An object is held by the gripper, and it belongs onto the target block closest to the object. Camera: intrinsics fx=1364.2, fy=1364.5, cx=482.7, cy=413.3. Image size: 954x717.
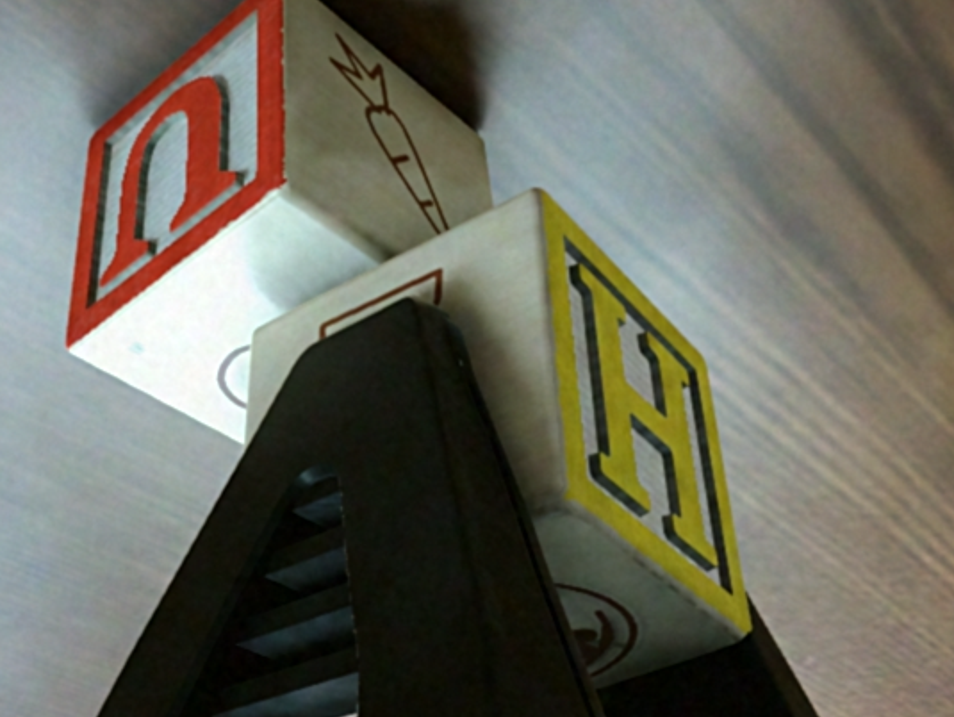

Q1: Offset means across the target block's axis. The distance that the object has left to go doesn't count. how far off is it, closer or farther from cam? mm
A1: closer, 4 mm
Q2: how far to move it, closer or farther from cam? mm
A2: farther, 4 mm
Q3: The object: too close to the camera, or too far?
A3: Too close
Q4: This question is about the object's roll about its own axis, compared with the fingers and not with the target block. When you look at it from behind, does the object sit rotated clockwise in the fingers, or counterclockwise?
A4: clockwise
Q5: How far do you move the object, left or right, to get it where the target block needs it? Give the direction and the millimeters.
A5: 18 mm left
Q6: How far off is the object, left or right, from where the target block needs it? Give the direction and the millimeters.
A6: 18 mm right
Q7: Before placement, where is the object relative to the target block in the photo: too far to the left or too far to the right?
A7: It's too far to the right.
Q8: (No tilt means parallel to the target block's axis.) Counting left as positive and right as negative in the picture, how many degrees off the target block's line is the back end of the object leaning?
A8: 3°
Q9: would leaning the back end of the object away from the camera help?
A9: no
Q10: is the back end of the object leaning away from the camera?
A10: yes
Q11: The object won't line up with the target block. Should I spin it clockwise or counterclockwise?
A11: Spin it 6° counterclockwise.
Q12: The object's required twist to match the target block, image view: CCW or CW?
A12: CCW
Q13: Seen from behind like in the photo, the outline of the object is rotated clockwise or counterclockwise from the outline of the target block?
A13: clockwise
